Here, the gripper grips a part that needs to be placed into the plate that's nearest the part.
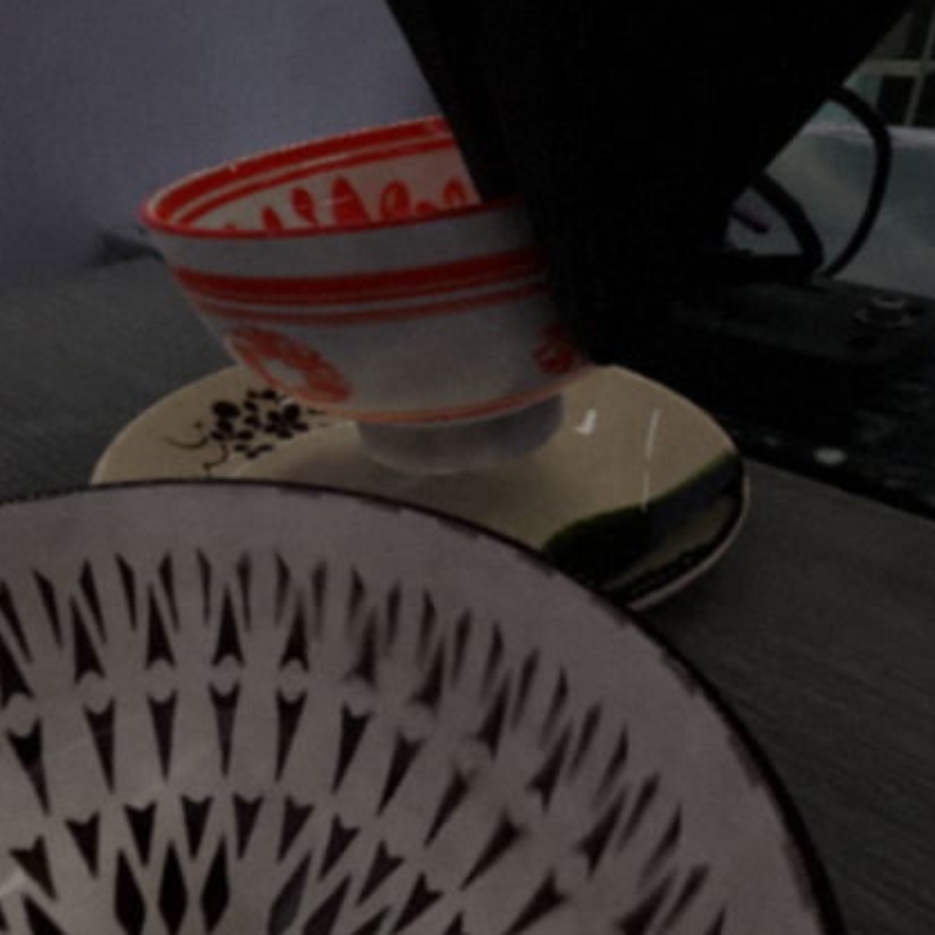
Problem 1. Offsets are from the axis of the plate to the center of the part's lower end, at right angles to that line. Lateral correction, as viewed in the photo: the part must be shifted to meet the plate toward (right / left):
Left
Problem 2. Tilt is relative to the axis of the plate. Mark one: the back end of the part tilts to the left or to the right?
left
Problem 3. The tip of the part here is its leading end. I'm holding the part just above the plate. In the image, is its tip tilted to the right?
Yes
